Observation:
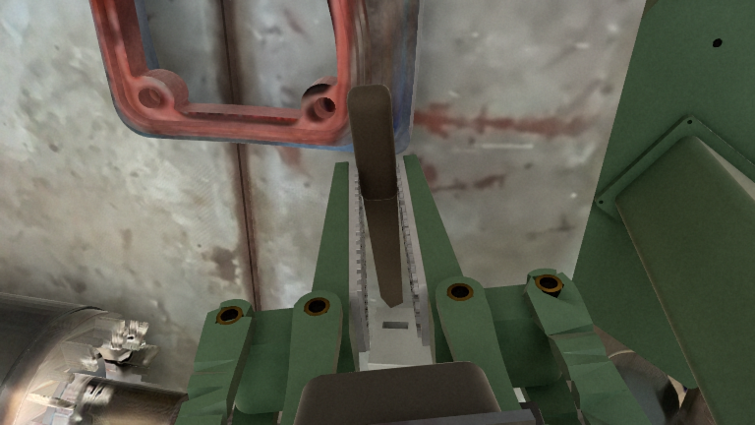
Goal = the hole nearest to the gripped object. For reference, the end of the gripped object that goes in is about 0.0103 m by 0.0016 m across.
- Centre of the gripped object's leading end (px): (392, 306)
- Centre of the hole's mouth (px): (395, 325)
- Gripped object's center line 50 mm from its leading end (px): (384, 239)
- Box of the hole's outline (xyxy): [382, 321, 408, 329]
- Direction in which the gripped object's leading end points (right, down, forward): [0.08, 0.68, 0.73]
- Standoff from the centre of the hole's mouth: 14 mm
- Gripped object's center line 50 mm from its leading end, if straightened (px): (379, 232)
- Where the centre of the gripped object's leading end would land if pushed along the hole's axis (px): (395, 324)
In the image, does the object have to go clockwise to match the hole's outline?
Yes.
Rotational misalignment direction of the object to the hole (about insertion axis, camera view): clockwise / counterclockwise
counterclockwise
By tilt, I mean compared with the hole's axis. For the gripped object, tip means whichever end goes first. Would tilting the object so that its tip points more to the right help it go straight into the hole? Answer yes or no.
yes
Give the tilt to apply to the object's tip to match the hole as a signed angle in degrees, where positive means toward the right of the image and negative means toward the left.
+2°
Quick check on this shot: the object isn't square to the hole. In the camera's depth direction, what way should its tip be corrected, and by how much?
Toward the camera, 5°
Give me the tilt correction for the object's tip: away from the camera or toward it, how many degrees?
Toward the camera, 5°
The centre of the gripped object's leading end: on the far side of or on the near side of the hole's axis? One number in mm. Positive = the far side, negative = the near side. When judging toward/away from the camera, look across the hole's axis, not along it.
0
